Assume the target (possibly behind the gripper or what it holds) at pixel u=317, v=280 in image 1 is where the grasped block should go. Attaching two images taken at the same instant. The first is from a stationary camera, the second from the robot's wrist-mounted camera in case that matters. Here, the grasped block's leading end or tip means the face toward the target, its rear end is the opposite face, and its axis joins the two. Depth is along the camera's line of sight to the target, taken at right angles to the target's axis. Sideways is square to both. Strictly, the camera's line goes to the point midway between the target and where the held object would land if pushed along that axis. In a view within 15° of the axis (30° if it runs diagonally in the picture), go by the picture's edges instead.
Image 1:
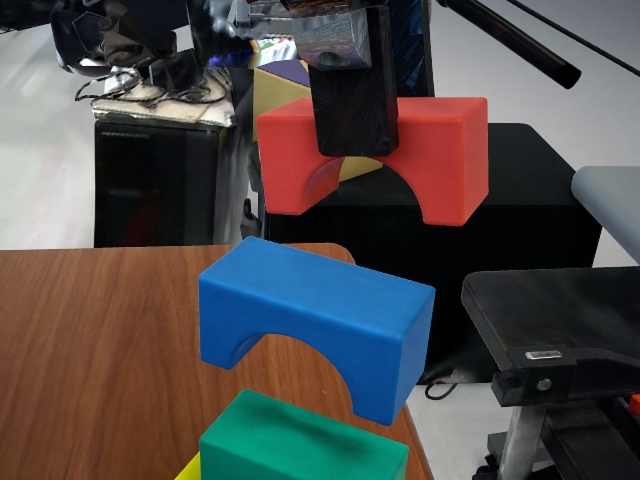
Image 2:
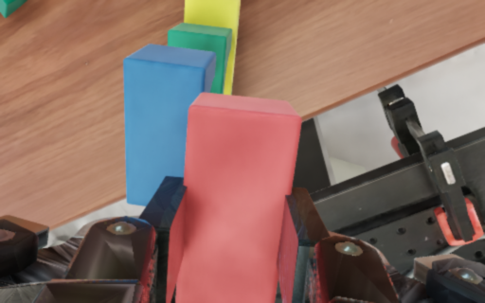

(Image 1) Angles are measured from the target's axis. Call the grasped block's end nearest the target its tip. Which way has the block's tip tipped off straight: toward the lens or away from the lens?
Toward the lens, by 7°.
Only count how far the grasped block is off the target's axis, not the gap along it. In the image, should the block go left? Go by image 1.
Yes
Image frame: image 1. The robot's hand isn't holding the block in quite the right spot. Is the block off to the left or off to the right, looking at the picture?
It's off to the right.
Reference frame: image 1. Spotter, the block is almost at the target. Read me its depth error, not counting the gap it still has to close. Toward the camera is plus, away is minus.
-25.7 mm
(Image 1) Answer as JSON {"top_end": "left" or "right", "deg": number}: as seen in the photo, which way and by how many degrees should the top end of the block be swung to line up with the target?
{"top_end": "right", "deg": 8}
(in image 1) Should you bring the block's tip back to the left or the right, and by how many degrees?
The left, 8°
